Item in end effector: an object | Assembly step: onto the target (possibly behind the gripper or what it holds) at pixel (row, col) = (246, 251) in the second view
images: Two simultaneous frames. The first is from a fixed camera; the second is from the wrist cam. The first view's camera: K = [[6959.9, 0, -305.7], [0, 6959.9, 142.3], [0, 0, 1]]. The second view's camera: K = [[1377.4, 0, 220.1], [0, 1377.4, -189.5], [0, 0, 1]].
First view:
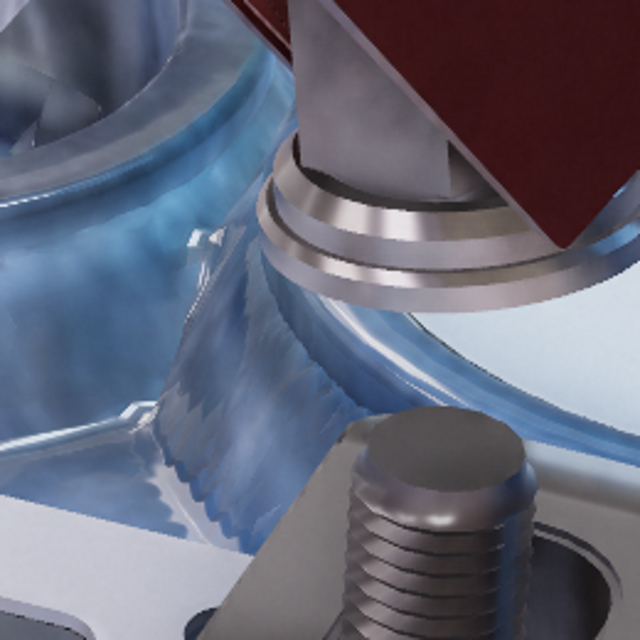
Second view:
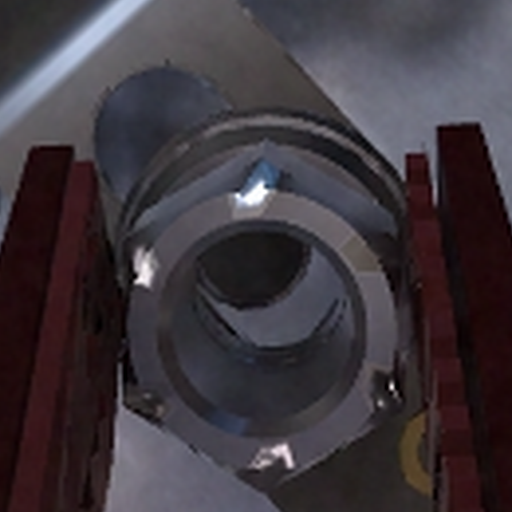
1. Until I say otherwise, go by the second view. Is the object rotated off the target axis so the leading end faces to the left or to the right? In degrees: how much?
8 degrees right

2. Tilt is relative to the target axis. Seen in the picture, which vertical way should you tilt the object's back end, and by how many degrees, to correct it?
Up, 4°
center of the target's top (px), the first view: (445, 448)
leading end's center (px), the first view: (464, 219)
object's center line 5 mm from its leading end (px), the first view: (460, 161)
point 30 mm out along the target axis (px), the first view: (469, 121)
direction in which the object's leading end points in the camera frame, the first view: [0.11, 0.90, 0.42]
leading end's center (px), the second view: (270, 267)
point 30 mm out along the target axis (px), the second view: (278, 280)
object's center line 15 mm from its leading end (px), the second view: (265, 300)
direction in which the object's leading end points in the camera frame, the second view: [0.07, 0.13, 0.99]
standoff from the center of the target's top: 21 mm
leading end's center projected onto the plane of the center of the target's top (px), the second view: (252, 245)
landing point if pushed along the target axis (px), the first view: (447, 448)
